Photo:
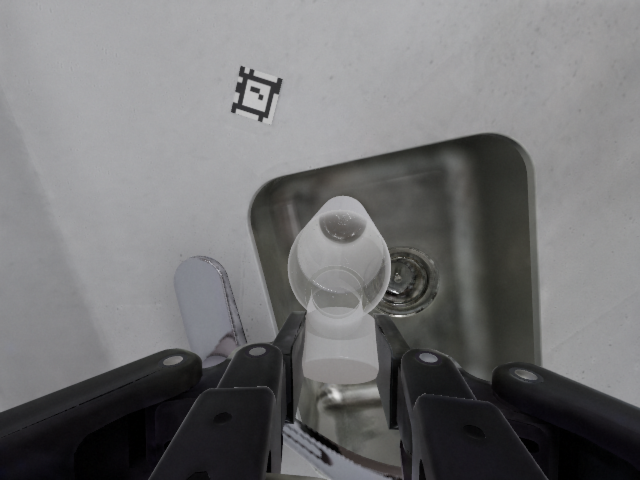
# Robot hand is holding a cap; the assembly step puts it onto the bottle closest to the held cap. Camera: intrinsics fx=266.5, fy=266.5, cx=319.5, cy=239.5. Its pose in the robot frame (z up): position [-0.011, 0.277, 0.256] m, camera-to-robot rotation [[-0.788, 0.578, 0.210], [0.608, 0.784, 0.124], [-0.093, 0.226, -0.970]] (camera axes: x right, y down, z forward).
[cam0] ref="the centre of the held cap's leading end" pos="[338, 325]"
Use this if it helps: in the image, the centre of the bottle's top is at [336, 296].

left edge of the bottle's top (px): [304, 294]
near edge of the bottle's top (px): [337, 266]
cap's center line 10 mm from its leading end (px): [338, 350]
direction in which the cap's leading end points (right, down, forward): [0.06, -0.73, 0.68]
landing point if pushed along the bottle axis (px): [340, 291]
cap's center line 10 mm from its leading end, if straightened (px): [338, 340]
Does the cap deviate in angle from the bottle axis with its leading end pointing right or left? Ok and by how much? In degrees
2.4 deg left
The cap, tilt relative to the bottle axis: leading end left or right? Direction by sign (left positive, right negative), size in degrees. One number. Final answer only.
2.4
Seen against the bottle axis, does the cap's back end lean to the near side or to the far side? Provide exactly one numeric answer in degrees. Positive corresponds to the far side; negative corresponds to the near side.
34.2
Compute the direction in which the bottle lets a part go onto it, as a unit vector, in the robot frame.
[0.00, 0.00, -1.00]
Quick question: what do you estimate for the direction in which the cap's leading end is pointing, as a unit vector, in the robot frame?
[-0.33, -0.46, -0.83]
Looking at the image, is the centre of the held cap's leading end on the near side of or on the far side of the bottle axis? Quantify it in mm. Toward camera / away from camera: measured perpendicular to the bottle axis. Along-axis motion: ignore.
3 mm to the near side
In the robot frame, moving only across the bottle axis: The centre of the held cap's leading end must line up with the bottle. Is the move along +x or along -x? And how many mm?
3 mm +x
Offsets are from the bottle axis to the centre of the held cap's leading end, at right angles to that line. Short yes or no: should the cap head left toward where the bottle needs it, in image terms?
Yes
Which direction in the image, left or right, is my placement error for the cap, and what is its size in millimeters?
Right, 2 mm
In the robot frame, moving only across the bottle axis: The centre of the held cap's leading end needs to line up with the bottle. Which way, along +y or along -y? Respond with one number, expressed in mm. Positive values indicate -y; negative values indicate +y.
-1
